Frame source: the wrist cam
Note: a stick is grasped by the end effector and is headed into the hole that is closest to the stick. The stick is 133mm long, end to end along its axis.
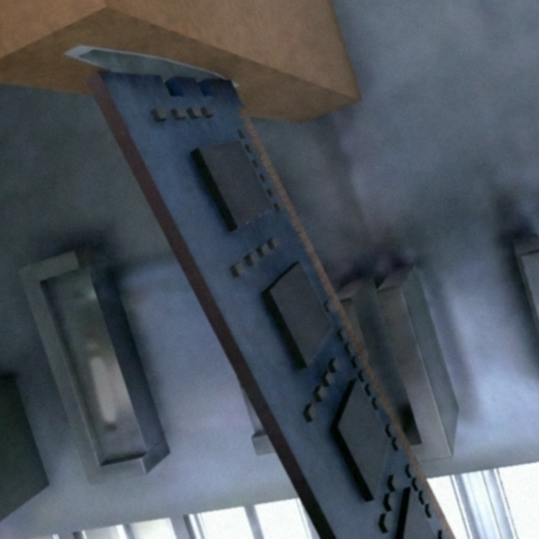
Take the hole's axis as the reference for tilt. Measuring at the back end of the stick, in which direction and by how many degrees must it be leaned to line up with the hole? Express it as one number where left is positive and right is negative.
+9°
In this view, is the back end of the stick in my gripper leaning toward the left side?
No
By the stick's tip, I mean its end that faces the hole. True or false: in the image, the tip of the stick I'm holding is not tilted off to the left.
False
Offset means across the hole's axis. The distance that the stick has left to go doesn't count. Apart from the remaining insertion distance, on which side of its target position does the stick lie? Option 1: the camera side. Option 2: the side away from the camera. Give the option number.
1
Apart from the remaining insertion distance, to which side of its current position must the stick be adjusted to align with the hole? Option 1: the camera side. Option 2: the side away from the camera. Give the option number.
2
